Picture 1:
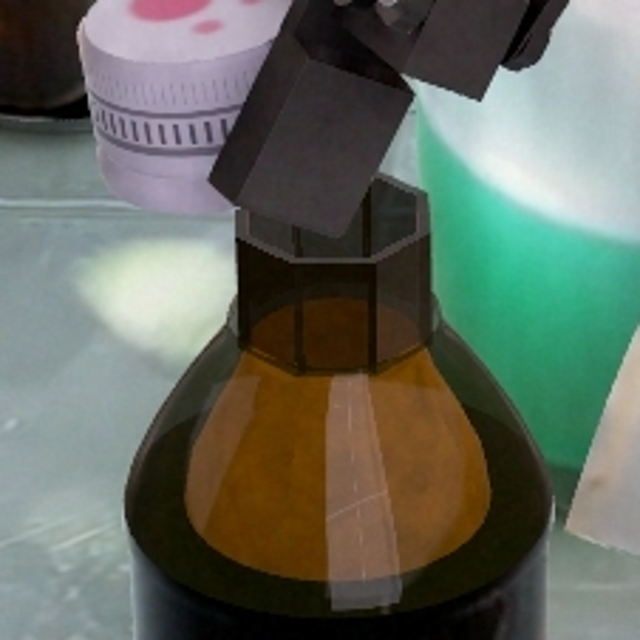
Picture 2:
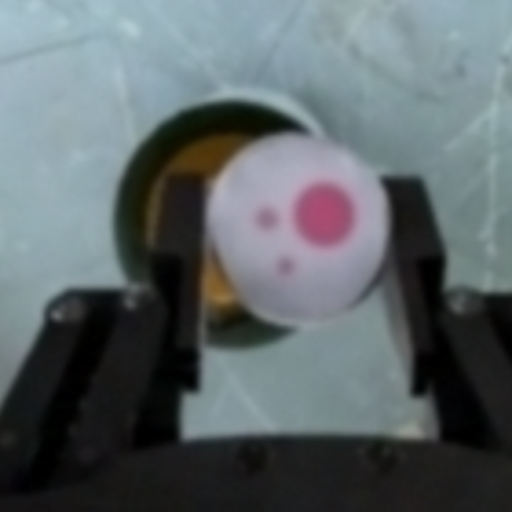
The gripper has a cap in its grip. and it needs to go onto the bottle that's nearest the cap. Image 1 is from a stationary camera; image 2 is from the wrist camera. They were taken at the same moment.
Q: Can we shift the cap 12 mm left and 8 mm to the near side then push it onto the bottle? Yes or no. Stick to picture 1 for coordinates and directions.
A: No. That move goes the wrong way. Tilt the cap's rear end 7° right, pivoting on its leading end. Move the cap 12 mm right and 8 mm to the near side. Then push it straight on.
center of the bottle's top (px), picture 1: x=333, y=214
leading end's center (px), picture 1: x=226, y=151
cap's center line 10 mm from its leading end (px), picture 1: x=212, y=74
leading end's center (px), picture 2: x=292, y=221
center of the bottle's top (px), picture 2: x=219, y=261
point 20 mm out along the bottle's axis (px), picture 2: x=210, y=289
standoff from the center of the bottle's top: 4 mm
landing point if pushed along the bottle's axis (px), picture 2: x=292, y=217
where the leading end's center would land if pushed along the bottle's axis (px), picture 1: x=227, y=180
